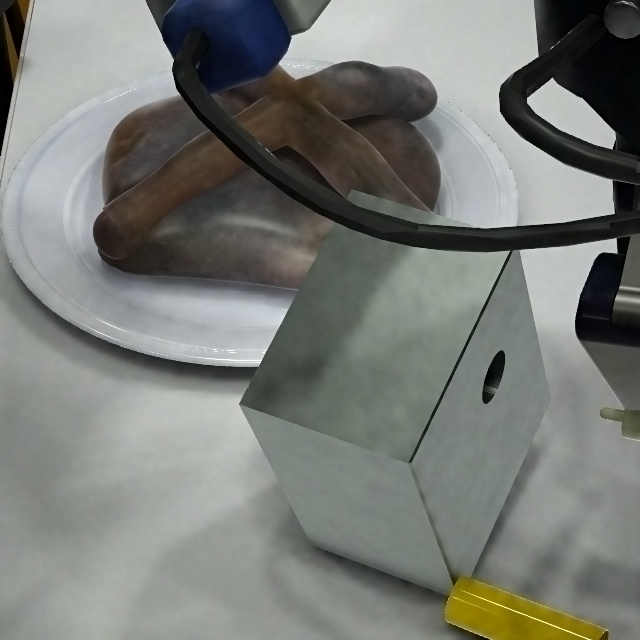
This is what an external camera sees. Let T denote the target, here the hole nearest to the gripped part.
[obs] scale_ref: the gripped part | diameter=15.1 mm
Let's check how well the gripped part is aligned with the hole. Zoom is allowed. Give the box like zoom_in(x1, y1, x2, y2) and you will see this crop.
zoom_in(370, 250, 640, 520)
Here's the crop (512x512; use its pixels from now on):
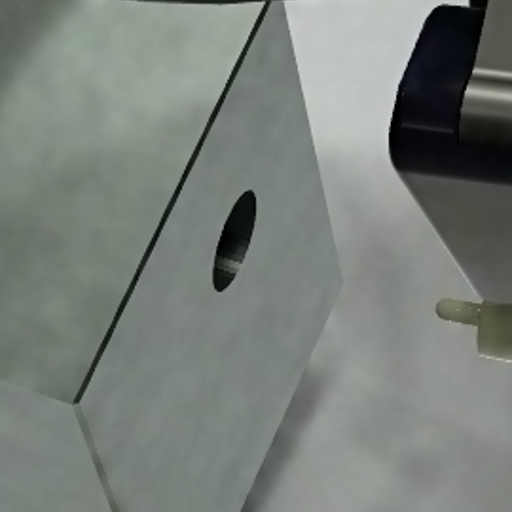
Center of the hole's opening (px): [234, 241]
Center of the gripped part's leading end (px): [435, 307]
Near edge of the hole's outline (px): [220, 236]
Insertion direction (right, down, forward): [-0.88, -0.29, 0.37]
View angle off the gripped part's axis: 76 deg
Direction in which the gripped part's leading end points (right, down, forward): [-0.91, -0.16, 0.37]
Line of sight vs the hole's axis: 74 deg
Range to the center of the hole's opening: 55.5 cm
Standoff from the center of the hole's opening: 31.6 mm
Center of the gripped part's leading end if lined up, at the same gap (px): [434, 306]
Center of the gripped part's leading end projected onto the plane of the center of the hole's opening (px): [236, 241]
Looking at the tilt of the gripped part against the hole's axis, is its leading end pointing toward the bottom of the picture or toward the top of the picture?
Down
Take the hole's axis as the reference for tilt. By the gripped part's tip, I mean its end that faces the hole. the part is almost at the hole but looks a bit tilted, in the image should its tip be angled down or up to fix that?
its tip should be angled up.
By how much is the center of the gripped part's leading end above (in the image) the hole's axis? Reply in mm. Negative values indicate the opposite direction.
0.0
